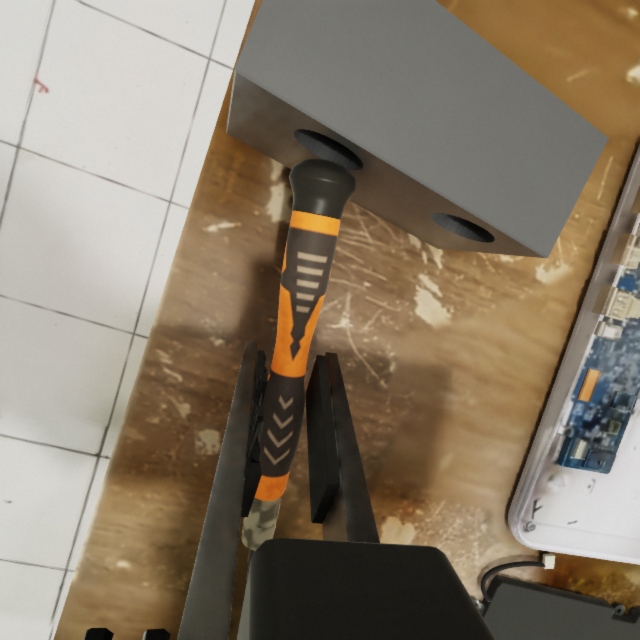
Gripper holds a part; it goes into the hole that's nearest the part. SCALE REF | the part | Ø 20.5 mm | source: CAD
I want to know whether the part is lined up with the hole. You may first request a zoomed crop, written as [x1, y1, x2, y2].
[140, 40, 510, 410]
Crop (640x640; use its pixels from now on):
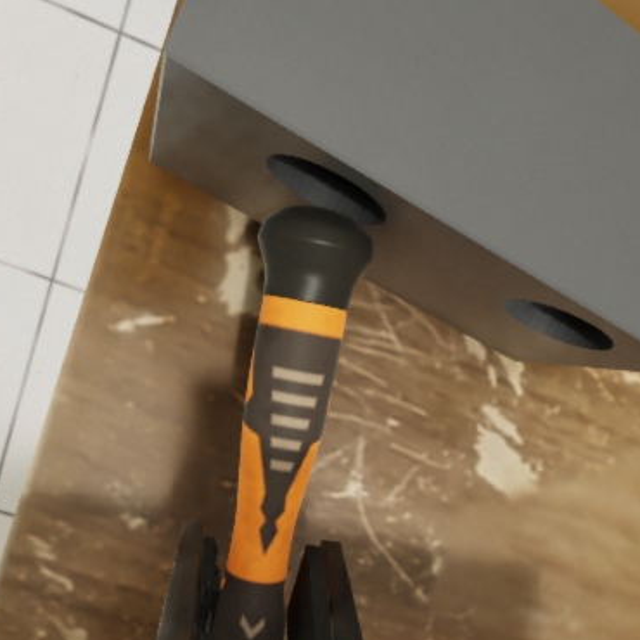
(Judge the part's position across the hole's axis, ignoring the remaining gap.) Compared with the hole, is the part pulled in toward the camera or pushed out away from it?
Pushed out
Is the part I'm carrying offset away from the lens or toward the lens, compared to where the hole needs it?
It's offset away from the lens.
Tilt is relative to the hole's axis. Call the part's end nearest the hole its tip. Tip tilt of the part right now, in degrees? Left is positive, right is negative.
+14°
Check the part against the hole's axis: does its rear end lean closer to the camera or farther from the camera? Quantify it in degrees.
Farther, 5°
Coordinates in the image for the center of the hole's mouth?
(326, 191)
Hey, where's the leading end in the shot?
(323, 207)
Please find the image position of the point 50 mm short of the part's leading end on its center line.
(271, 485)
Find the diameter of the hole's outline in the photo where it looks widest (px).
134 px
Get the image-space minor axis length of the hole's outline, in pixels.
39 px
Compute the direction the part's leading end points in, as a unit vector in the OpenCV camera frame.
[0.19, -0.96, -0.21]
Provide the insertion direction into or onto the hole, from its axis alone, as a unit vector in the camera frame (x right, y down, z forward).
[0.42, -0.90, -0.09]
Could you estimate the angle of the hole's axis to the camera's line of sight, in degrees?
74°
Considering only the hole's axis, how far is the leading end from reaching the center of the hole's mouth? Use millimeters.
1.2 mm
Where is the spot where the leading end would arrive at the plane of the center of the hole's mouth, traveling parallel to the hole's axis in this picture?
(326, 201)
